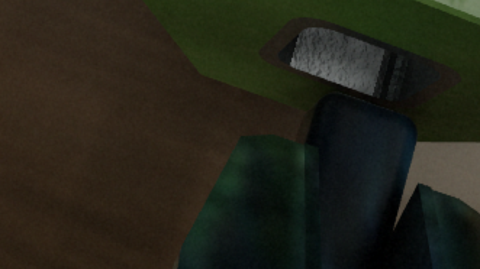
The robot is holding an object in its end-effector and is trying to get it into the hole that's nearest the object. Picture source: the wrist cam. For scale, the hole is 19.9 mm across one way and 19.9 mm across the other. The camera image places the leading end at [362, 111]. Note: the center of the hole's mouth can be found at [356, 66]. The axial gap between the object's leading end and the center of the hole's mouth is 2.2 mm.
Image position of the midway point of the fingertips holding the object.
[337, 218]

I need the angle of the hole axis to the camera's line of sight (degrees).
71

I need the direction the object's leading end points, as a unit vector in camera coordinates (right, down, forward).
[0.26, -0.91, 0.33]

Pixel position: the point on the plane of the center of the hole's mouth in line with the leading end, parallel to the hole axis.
[366, 97]

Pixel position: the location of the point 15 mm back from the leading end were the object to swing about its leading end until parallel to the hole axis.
[336, 208]

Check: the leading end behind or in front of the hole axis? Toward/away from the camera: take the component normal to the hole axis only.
behind

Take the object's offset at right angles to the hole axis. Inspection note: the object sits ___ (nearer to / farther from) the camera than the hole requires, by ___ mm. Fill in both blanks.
Farther from, 13 mm

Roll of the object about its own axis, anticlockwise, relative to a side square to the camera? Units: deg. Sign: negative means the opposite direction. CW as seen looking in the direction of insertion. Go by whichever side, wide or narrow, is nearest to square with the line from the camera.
-11
